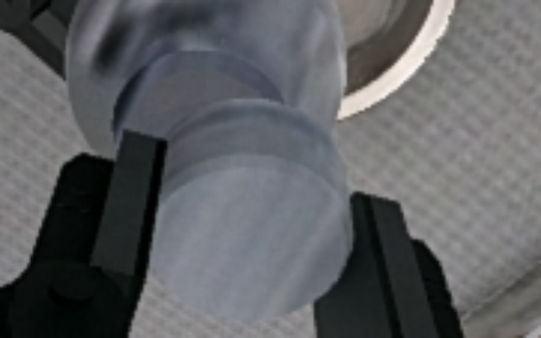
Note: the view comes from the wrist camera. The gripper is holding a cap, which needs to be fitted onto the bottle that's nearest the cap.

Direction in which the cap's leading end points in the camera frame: [0.00, -0.59, 0.81]
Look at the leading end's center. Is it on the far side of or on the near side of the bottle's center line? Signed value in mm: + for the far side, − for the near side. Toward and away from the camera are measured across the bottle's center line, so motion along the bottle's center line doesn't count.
-0.7
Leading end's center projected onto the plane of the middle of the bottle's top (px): x=248, y=170
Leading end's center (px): x=248, y=182
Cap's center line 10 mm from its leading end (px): x=248, y=220
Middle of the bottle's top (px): x=197, y=171
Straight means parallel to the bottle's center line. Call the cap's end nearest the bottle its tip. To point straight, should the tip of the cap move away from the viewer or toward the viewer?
away
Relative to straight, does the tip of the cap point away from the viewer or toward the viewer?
toward
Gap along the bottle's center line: 3.6 mm
